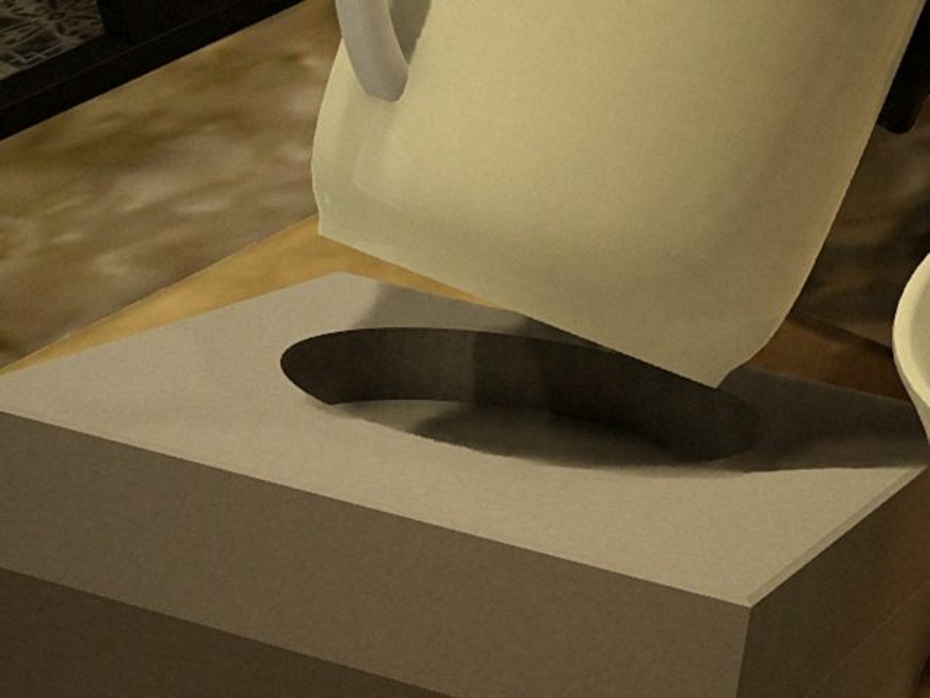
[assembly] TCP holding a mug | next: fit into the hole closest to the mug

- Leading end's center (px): (516, 311)
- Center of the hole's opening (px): (524, 391)
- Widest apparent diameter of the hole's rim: 490 px
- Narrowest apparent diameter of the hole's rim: 118 px
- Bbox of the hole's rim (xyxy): [281, 327, 767, 465]
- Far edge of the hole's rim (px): (531, 337)
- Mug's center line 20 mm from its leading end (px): (565, 186)
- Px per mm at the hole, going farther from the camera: 1.6
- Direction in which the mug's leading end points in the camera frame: [-0.36, 0.93, 0.02]
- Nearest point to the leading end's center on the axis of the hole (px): (537, 300)
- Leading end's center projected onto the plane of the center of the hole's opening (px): (503, 403)
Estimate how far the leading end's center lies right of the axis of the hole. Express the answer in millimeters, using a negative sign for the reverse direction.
-2.9
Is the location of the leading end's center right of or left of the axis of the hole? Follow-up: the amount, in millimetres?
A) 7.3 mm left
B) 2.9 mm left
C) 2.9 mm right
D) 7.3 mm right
B
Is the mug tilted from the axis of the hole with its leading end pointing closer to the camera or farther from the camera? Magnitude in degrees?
12.1 deg closer
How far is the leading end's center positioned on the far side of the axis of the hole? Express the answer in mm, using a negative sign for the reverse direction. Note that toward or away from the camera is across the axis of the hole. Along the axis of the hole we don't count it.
-9.6
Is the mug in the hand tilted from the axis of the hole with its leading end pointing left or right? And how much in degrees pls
12.9 deg left
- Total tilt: 17.7 deg
